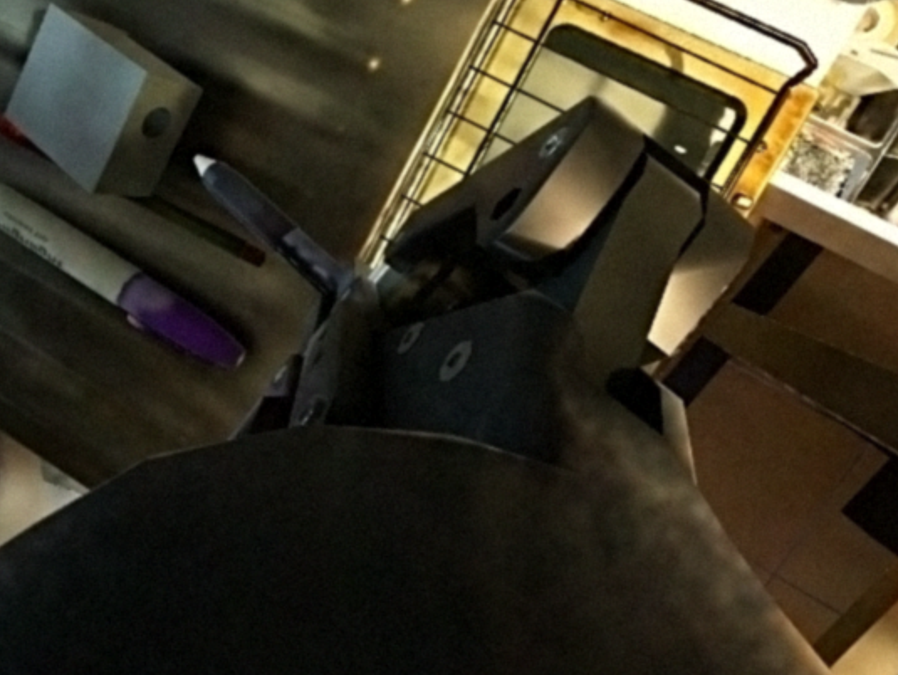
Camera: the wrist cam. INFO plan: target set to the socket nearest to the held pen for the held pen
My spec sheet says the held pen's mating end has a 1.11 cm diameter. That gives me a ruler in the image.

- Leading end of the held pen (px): x=196, y=157
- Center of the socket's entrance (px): x=156, y=123
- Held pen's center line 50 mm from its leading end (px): x=301, y=253
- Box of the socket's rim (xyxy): [141, 107, 170, 138]
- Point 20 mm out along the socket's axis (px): x=194, y=152
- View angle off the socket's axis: 50 degrees
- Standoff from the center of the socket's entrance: 20.1 mm
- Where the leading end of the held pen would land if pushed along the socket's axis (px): x=158, y=127
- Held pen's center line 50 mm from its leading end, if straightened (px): x=306, y=242

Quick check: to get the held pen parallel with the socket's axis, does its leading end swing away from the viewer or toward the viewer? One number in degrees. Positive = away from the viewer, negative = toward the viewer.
+4

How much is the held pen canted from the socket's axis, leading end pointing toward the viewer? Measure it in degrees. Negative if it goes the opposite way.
+4

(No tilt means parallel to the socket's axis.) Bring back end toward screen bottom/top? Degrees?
Toward screen top, 4°

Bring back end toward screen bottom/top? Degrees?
Toward screen top, 4°

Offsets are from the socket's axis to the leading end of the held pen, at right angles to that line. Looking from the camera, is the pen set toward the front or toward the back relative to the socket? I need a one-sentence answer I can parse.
It is set toward the back.

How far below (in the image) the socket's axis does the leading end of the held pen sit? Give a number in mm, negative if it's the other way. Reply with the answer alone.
+1.0
